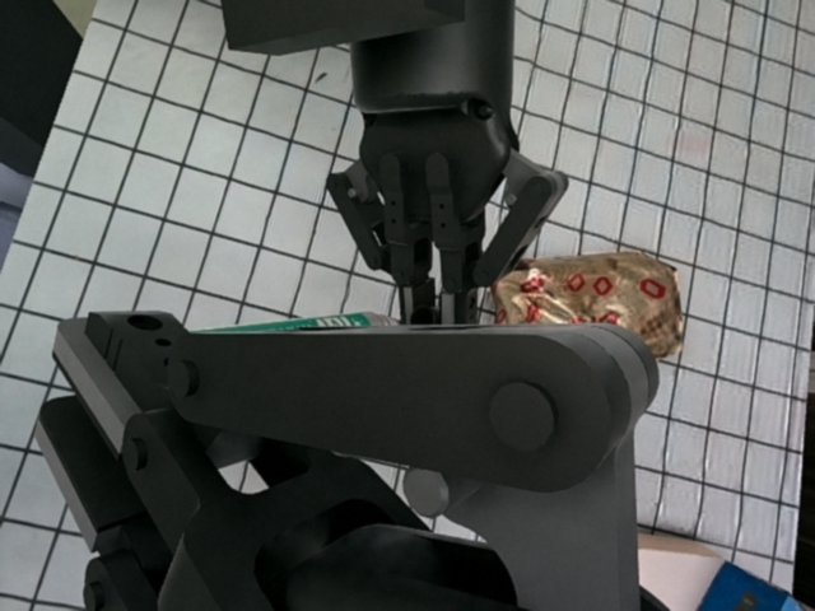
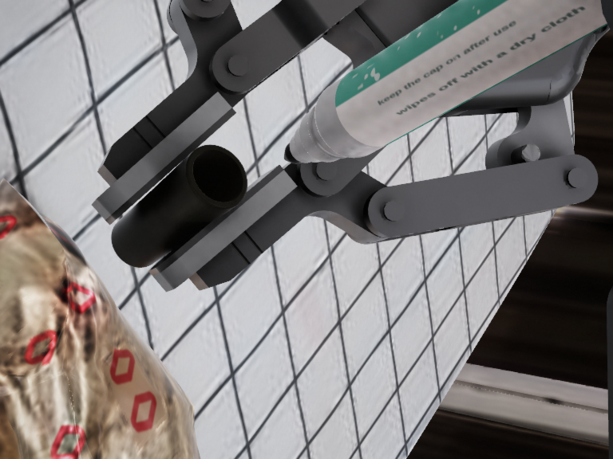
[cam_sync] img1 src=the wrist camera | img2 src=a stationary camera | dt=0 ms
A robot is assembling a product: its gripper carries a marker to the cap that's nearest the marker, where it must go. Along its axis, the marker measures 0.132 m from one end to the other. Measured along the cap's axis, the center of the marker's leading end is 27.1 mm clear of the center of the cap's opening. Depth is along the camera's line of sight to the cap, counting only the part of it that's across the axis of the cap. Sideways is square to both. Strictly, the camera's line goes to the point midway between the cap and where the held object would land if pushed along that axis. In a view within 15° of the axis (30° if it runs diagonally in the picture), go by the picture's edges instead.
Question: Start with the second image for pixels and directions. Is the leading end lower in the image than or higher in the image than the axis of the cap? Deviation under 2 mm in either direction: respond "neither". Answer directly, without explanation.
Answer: Lower

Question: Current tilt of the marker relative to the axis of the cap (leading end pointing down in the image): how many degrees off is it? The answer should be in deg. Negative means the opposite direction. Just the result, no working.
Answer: -3.4

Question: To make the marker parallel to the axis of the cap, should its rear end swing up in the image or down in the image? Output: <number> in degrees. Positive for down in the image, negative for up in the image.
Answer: -3.4

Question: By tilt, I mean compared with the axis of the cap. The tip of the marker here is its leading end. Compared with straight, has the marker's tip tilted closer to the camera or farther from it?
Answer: Farther from the camera.

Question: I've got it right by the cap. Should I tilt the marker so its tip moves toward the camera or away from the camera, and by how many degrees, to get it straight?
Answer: Tip toward the camera, 9.6°
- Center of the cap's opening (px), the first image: (422, 319)
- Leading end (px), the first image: (403, 324)
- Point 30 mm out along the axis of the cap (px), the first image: (391, 313)
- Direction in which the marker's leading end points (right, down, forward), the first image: [0.51, -0.05, 0.86]
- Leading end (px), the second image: (286, 157)
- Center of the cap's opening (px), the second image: (218, 175)
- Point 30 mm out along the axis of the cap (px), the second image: (285, 121)
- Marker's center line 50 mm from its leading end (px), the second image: (405, 86)
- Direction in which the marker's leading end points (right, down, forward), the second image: [-0.45, 0.23, 0.86]
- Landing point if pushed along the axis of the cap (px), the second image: (225, 205)
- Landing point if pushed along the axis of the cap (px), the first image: (430, 328)

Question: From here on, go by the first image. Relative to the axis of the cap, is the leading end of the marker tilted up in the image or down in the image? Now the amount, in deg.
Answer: Up, 9.8 deg

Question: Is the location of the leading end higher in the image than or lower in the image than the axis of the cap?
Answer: Lower

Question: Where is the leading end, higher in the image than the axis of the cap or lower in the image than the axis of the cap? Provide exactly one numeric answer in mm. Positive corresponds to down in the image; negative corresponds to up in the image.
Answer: 4.2

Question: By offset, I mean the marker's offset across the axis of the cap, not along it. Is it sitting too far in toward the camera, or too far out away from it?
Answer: Too far in toward the camera
